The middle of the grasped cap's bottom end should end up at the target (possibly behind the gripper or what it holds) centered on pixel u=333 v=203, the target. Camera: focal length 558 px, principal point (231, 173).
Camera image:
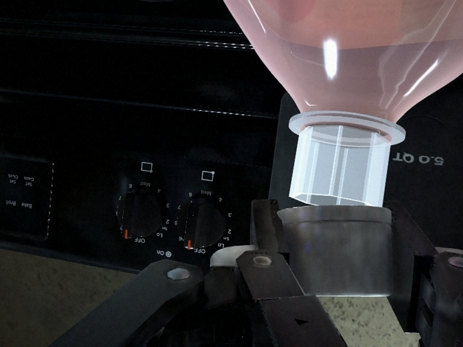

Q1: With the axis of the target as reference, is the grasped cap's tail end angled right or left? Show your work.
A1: Leading end at (332, 211)
20 mm back along its center line: (335, 283)
If it were straight, that would be at (321, 282)
The difference has a component of 13.3 px right
At about 3.72 px/mm, that's 13.3 / 3.72 = 3.6 mm
Its tail end leans asin(3.6 / 20) = 10° that way, so its leading end points left
Final answer: Right
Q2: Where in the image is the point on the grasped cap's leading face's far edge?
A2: (331, 219)
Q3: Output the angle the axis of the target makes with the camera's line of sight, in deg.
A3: 81°
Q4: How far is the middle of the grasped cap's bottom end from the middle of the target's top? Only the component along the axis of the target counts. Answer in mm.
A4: 3.0 mm
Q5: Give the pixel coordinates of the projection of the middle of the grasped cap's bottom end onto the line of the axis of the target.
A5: (332, 213)
